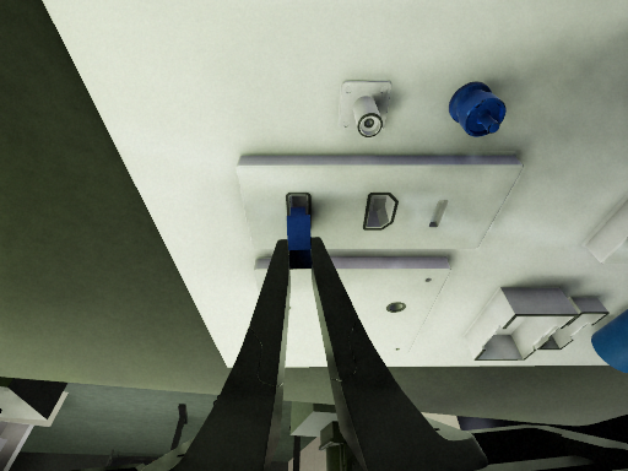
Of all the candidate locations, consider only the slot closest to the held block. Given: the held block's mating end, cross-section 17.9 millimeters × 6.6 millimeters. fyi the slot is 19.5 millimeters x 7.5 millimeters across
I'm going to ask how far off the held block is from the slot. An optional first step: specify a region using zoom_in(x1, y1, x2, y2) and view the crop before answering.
zoom_in(240, 170, 380, 310)
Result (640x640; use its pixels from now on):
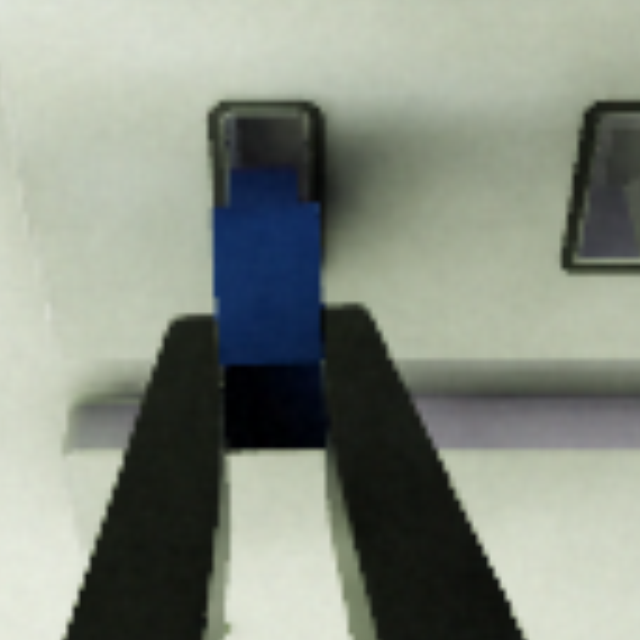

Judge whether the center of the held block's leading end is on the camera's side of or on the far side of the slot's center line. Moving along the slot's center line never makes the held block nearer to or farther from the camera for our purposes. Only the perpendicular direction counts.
far side

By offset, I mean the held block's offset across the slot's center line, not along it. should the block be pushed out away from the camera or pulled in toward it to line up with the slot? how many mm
pulled in toward the camera, 3.5 mm

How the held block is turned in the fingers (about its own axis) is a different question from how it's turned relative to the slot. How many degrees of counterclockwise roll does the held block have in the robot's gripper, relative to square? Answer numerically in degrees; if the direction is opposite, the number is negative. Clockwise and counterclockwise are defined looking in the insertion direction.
-0.9

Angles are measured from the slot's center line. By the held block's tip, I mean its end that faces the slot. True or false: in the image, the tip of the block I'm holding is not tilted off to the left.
False

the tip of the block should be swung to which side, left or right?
right

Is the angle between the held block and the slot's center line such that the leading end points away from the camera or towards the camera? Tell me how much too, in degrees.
10.5 degrees away

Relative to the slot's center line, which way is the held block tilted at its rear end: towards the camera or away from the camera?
towards

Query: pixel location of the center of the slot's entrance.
[268, 194]

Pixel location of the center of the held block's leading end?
[264, 245]

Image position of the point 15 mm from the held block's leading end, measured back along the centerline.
[269, 333]

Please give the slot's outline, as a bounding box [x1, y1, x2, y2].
[225, 115, 307, 265]

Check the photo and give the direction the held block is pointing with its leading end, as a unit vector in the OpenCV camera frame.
[-0.07, -0.56, 0.82]

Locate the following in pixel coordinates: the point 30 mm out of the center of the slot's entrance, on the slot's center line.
[258, 425]

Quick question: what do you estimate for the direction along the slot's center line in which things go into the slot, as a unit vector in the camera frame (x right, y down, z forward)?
[-0.01, -0.70, 0.71]

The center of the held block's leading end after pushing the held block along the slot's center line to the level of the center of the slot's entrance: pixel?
[265, 220]
